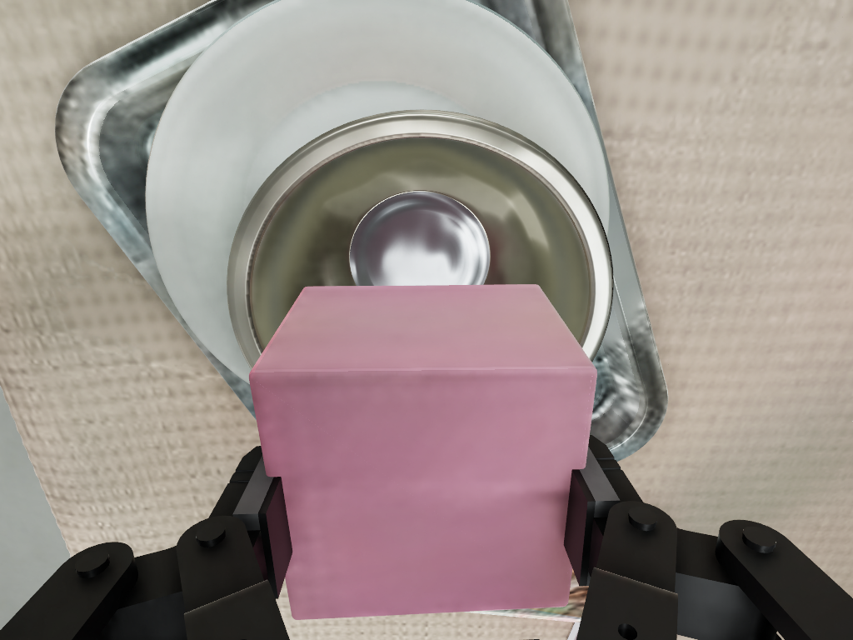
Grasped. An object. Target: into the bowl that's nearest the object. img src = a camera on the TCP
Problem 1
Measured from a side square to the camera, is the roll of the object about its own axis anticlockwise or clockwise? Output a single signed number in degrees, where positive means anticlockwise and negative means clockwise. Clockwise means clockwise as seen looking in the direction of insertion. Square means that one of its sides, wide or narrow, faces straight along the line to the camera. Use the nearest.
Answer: 0
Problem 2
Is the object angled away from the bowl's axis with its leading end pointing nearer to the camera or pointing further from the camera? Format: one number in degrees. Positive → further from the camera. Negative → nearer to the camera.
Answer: 6
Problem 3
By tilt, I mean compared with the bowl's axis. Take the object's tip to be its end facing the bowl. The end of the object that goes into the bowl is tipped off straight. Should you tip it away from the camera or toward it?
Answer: toward
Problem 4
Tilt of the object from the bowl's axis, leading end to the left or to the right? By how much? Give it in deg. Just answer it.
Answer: 0 degrees
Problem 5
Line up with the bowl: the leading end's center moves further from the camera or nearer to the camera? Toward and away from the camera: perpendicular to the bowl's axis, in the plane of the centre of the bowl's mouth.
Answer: nearer
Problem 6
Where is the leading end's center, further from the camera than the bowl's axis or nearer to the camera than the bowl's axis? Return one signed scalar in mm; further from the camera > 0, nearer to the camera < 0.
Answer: 13
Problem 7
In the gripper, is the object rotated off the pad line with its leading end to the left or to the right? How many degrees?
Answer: right, 1 degree
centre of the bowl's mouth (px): [422, 316]
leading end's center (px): [424, 385]
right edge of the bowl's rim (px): [595, 310]
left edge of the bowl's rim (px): [247, 323]
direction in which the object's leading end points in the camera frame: [-0.02, -0.38, 0.92]
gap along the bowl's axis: 23 mm
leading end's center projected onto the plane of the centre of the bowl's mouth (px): [423, 348]
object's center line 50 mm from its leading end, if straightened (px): [429, 505]
